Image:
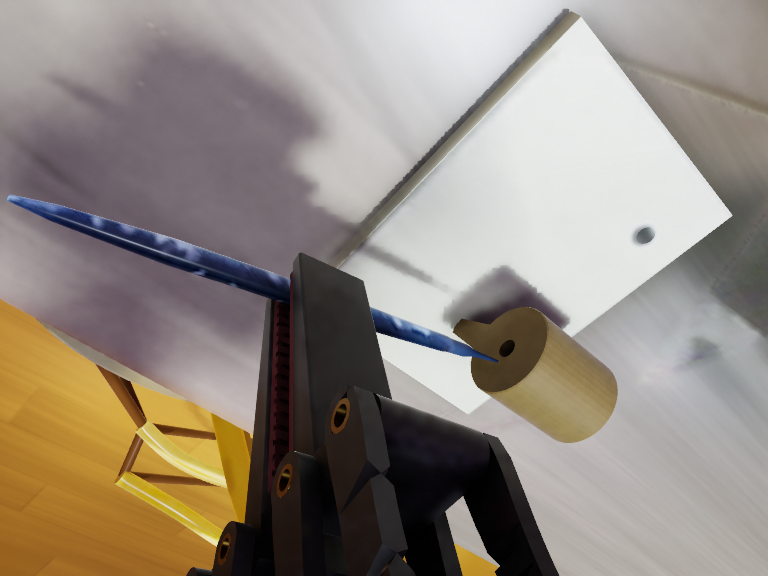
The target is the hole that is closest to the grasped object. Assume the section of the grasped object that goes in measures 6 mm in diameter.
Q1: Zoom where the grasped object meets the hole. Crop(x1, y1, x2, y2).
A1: crop(430, 300, 530, 400)
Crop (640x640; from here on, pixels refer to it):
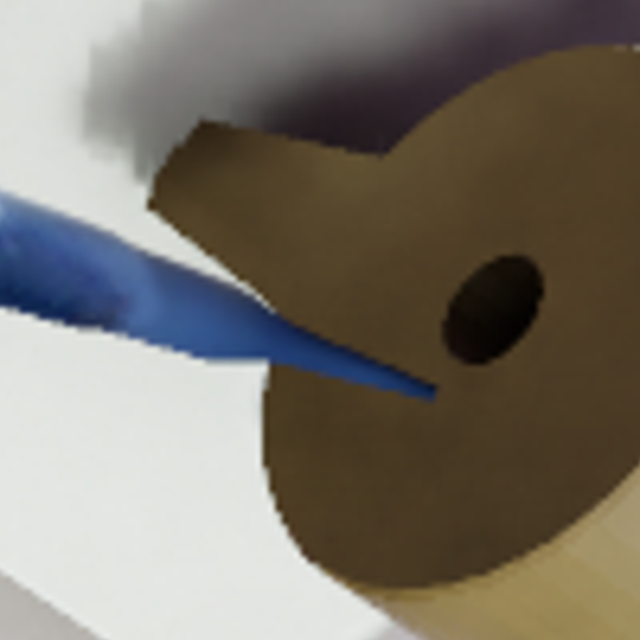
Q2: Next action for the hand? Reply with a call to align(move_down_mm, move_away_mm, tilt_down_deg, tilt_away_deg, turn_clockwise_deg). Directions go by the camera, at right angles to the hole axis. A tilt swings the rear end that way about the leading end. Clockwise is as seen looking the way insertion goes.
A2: align(-6.1, 3.0, -13, 7, 0)
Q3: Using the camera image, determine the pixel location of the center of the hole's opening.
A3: (492, 309)
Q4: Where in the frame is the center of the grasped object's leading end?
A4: (432, 392)
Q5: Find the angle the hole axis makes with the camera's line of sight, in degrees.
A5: 52°
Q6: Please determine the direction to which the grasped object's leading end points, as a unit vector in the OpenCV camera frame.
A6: [0.80, 0.30, 0.52]
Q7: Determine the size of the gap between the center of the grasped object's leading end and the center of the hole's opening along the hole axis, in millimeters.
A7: 2 mm
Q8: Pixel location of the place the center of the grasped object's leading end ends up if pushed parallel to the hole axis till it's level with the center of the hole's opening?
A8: (456, 410)
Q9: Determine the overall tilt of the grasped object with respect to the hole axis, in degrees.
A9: 15°
